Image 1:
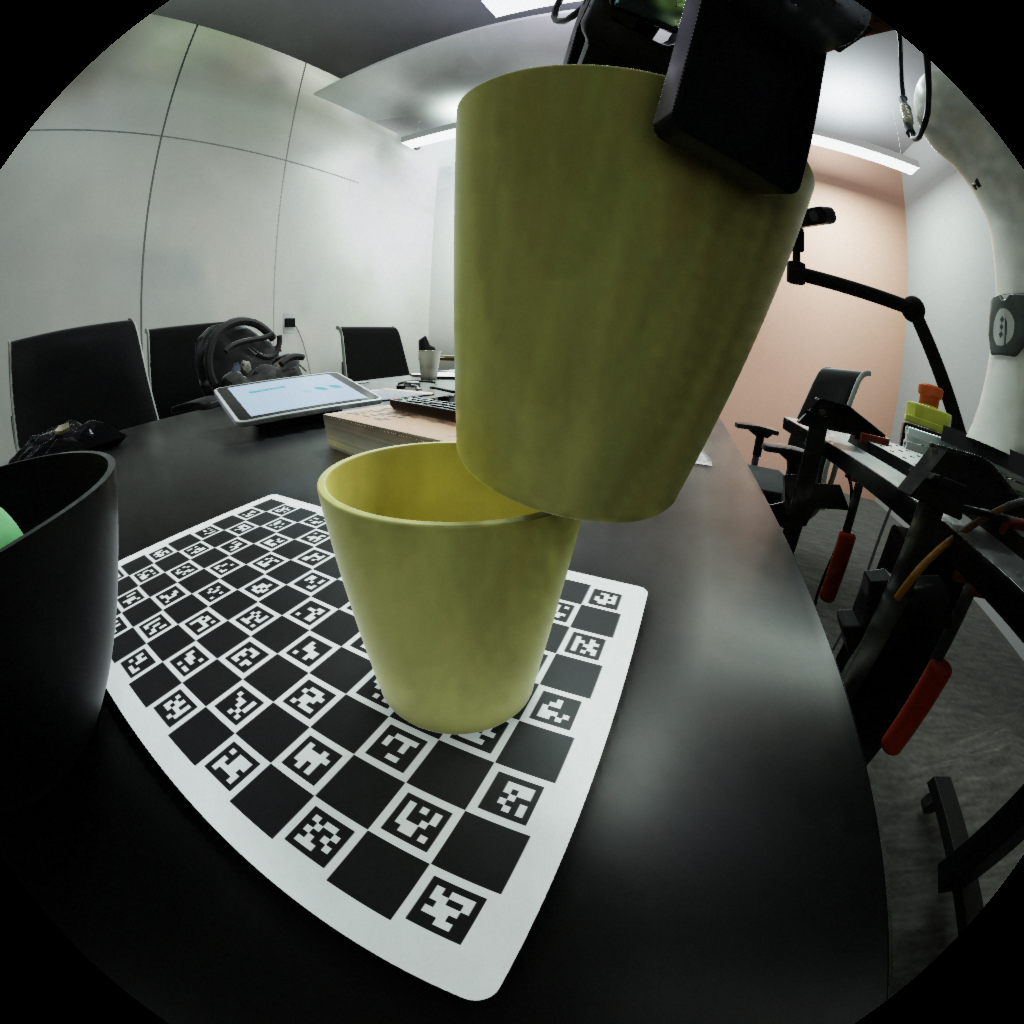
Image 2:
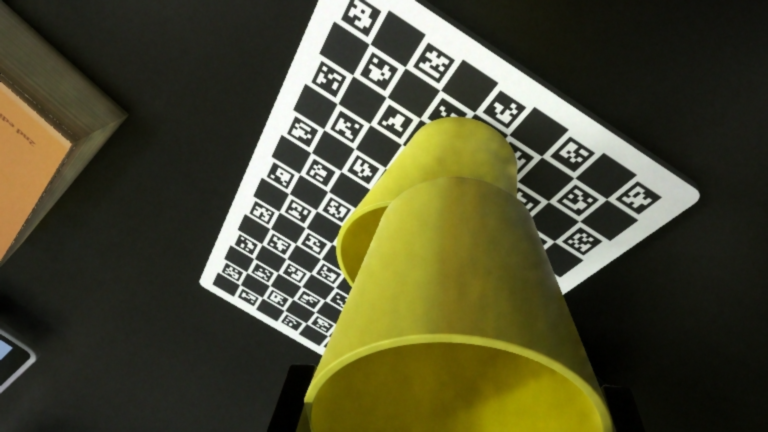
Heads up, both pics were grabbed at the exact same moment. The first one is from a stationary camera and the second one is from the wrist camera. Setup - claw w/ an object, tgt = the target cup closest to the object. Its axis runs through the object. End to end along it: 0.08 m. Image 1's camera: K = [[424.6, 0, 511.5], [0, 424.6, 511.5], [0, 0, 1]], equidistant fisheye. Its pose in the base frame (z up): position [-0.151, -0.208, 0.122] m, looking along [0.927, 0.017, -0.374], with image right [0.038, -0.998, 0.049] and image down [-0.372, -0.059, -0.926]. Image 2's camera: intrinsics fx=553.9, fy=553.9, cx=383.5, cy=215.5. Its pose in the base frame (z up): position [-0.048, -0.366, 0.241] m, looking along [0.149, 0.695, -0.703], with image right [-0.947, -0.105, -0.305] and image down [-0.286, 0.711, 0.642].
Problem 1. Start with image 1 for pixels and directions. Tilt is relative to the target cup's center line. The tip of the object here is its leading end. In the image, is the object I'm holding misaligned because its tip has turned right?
No
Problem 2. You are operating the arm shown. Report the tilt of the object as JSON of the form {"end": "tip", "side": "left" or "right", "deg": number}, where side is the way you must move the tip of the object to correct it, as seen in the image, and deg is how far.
{"end": "tip", "side": "right", "deg": 6}
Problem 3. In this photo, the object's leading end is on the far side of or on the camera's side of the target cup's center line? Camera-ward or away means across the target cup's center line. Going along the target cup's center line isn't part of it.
camera's side
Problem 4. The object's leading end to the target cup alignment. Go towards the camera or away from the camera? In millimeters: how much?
away, 11.0 mm
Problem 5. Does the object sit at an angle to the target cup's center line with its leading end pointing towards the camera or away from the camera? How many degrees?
away, 11 deg
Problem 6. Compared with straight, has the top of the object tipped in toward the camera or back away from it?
It has tipped 11 degrees in toward the camera.
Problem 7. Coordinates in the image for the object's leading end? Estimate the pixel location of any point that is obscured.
(568, 462)
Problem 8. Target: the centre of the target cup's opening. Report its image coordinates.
(453, 470)
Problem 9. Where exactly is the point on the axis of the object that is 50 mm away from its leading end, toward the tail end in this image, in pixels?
(612, 267)
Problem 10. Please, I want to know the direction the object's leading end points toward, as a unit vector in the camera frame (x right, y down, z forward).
[-0.16, 0.83, 0.53]
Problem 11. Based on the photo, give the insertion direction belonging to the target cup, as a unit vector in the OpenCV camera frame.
[-0.05, 0.93, 0.37]
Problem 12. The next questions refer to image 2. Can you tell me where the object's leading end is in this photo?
(455, 239)
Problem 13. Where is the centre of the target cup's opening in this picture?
(422, 272)
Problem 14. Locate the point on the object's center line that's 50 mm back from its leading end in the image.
(453, 345)
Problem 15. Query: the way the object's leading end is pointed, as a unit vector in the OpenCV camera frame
[0.12, -0.60, 0.79]
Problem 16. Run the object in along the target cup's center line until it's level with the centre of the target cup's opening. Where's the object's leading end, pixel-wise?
(459, 227)
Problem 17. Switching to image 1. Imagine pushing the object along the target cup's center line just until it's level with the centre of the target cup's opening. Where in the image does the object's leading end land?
(565, 488)
